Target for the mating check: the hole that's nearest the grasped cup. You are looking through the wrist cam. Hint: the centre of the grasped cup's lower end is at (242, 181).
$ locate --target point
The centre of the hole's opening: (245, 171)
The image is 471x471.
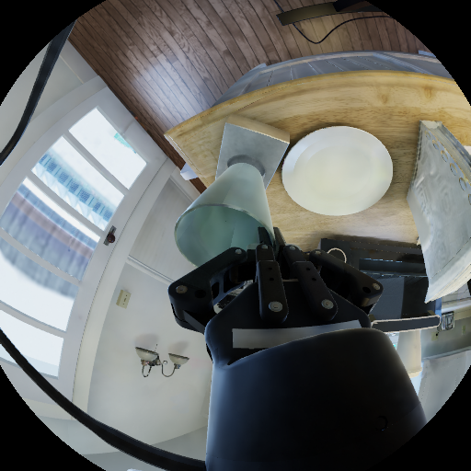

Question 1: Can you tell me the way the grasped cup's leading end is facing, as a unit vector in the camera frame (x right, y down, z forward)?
[0.16, -0.67, 0.73]
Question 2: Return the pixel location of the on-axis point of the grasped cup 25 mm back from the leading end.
(240, 189)
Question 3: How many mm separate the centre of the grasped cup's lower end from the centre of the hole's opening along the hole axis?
20.0 mm
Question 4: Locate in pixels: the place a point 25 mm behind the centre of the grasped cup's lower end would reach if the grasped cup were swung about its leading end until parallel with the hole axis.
(238, 194)
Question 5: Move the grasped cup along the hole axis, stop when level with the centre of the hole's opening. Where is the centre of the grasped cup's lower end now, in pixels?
(245, 171)
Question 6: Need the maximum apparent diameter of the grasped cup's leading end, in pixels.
40
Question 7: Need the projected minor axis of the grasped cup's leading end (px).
35
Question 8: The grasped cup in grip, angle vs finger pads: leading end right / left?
right
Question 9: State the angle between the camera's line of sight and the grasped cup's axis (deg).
26
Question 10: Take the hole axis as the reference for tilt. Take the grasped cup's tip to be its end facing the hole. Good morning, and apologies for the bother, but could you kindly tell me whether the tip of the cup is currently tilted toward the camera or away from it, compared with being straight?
Away
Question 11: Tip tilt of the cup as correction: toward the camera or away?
As correction, the tip should be tilted 19° toward the camera.
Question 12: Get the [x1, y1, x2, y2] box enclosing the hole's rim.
[225, 154, 265, 185]
